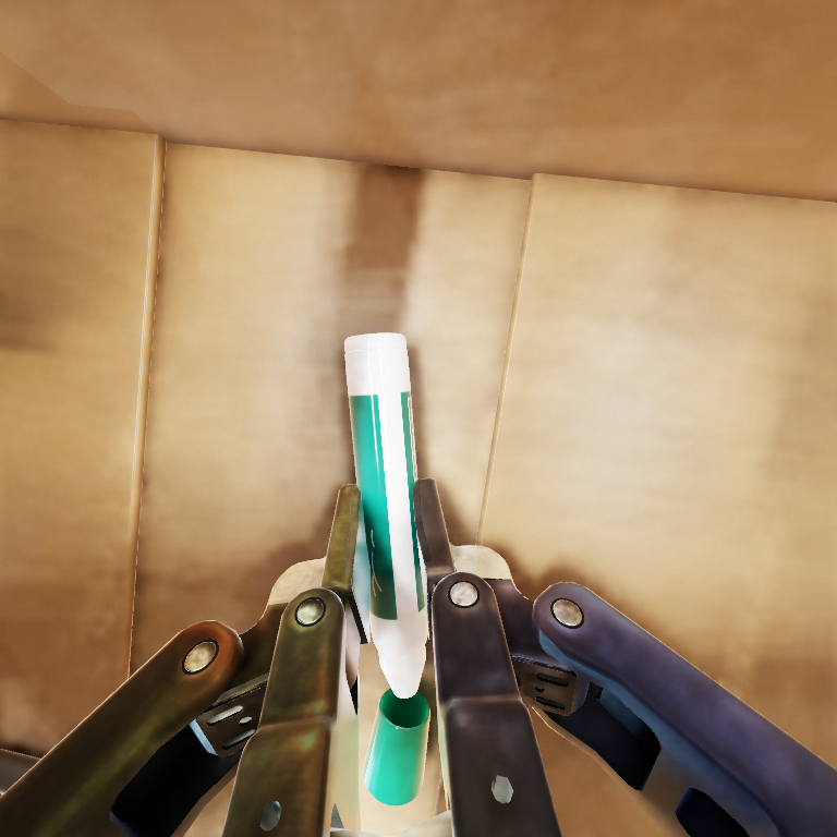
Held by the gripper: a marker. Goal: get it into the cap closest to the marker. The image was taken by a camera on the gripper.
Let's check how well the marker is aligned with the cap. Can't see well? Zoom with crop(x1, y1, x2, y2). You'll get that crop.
crop(260, 530, 530, 800)
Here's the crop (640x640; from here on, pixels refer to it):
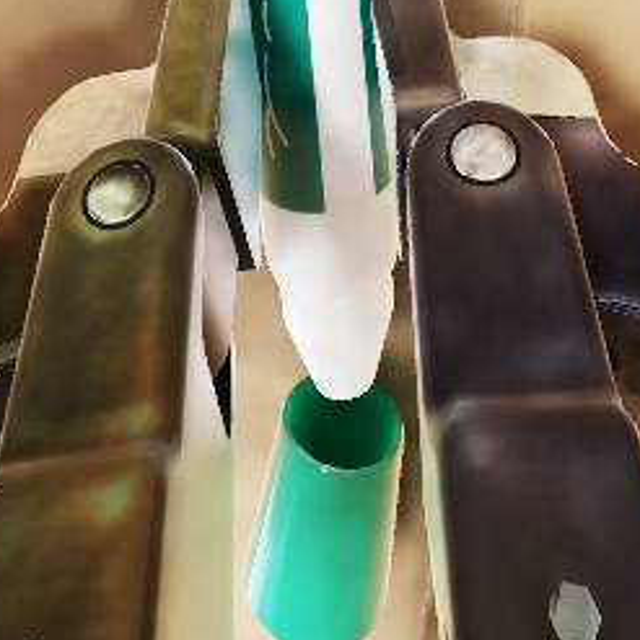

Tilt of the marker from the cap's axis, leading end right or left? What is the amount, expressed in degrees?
Right, 14°

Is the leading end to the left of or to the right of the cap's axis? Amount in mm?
Left, 0.7 mm

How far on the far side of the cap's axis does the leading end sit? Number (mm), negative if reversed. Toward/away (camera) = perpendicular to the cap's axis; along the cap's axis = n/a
1.5

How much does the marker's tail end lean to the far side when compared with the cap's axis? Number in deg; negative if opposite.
-2

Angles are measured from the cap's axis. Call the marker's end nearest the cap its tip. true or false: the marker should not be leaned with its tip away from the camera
true
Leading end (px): (344, 374)
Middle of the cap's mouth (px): (342, 418)
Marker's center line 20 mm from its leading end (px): (332, 232)
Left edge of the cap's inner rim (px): (287, 405)
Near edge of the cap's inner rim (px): (334, 468)
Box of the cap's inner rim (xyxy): [287, 373, 398, 469]
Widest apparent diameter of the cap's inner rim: 114 px
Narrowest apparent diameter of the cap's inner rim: 93 px
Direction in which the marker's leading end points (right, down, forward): [0.08, 0.99, 0.10]
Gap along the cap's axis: 4.8 mm
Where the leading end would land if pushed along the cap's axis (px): (338, 407)
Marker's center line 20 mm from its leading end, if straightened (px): (368, 233)
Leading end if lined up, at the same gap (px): (348, 384)
